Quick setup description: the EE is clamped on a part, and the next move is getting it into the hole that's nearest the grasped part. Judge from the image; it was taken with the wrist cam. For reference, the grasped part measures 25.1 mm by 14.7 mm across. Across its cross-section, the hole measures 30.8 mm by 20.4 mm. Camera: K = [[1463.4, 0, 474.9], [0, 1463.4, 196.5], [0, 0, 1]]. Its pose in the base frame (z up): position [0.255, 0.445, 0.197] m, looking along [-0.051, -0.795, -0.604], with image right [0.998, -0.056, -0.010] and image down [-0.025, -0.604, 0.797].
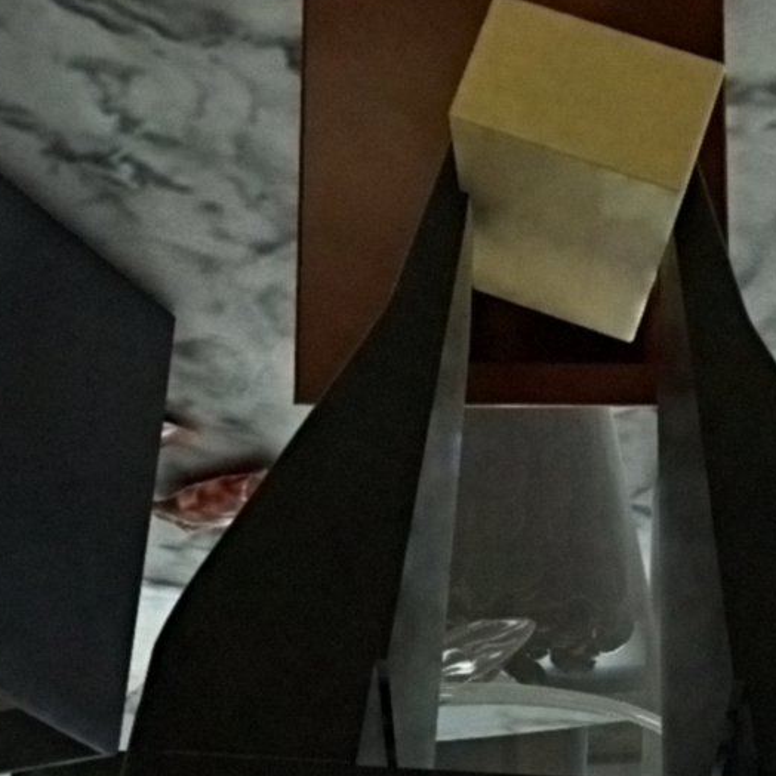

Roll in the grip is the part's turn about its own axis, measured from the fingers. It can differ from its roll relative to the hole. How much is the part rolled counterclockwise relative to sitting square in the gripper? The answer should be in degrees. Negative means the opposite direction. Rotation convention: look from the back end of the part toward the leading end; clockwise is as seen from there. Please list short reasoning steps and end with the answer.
Across its leading end, its midline runs from (488, 244) to (647, 298)
Square in the fingers, that would run from (483, 267) to (651, 274)
So it's rolled about 17° clockwise
=> -17

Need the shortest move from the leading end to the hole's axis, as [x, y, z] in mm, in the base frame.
[-1.5, -1.6, 2.9]

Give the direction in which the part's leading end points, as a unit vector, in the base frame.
[-0.02, -0.94, -0.34]

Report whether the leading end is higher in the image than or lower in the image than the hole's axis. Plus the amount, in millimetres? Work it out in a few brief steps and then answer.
Leading end at (567, 271), hole at (556, 296)
Gap along the axis ≈ 5.3 mm
Pushed straight in, it lands at (566, 274)
Its miss has a component of 21.7 px up in the image
Scale that way ≈ 6.52 px/mm
Offset = 21.7 / 6.52 = 3.3 mm
=> 3.3 mm higher

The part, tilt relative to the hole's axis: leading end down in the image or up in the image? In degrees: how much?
9 degrees down

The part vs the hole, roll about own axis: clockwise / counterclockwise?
Clockwise

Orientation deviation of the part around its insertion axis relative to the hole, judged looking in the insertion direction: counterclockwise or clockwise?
clockwise

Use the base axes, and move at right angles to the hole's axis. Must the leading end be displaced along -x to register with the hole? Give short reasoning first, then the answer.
Move right ≈ -1.5 mm, along [1.00, -0.02, 0.01]
Move down in the image ≈ 3.3 mm, along [-0.02, -0.48, 0.88]
x: -1.5 × 1.0 + 3.3 × -0.02 = -1.6 mm
=> Yes
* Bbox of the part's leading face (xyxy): [471, 200, 662, 344]
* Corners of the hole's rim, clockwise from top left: (457, 230), (657, 230), (658, 363), (456, 362)
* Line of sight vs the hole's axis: 5 degrees
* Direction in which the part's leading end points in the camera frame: [0.03, 0.30, 0.95]
